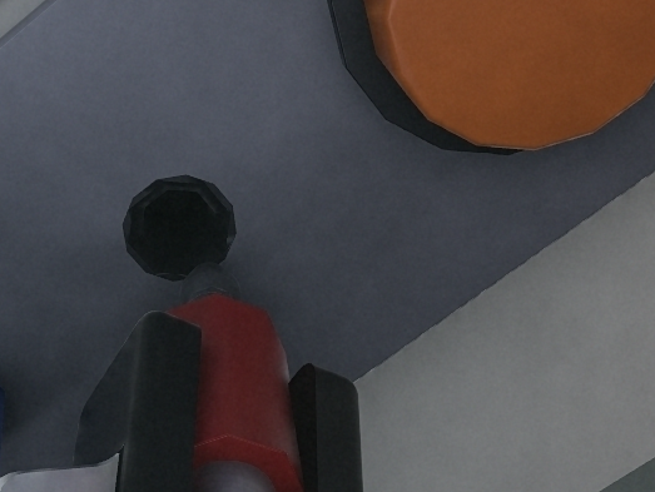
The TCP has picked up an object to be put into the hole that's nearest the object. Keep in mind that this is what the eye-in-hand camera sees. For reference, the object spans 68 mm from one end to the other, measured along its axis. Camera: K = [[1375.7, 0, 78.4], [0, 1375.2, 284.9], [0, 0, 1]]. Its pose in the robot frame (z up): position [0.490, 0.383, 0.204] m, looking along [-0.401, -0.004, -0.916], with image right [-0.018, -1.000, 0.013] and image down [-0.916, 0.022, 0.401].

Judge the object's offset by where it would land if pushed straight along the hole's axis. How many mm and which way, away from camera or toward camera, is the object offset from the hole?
6.6 mm away from the camera.

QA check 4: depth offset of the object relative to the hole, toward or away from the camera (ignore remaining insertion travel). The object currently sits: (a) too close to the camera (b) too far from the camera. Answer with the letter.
b

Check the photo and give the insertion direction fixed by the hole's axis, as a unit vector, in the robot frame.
[0.00, 0.00, -1.00]

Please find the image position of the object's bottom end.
(208, 277)

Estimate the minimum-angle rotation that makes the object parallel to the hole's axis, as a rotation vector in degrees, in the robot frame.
[3, 7, 0]

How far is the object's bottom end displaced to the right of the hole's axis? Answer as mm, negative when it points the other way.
2.4

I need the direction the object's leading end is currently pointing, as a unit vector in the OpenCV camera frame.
[0.04, -0.52, 0.86]

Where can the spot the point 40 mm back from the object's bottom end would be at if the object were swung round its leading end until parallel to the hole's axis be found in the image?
(245, 424)

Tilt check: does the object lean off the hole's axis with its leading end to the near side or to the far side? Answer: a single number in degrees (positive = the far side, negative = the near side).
-7

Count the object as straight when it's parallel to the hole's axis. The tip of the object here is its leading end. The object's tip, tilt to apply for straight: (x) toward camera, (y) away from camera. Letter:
y

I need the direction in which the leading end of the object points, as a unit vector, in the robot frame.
[0.13, -0.06, -0.99]

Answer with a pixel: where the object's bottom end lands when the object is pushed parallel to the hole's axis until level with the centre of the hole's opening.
(206, 268)

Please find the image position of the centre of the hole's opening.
(179, 228)

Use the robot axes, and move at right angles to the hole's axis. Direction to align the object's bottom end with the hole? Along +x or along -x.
+x
